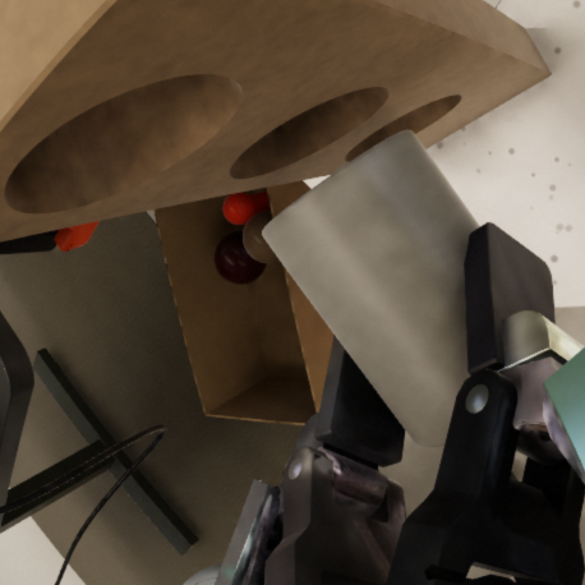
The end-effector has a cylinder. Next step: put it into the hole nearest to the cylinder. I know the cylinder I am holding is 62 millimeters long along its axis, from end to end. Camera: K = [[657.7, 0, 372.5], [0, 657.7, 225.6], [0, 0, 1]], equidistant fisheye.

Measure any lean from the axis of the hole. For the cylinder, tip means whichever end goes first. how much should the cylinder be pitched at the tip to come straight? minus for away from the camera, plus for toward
-3.5°
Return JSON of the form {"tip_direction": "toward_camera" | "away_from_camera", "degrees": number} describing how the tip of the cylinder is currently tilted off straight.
{"tip_direction": "toward_camera", "degrees": 3.5}
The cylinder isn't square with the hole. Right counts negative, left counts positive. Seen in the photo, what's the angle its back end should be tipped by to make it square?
7.9°
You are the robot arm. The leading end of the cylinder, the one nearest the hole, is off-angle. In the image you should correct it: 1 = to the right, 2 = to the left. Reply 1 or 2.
1
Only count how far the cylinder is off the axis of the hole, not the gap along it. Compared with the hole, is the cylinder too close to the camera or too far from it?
Too close
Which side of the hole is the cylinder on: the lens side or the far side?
the lens side
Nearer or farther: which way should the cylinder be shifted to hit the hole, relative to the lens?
Farther
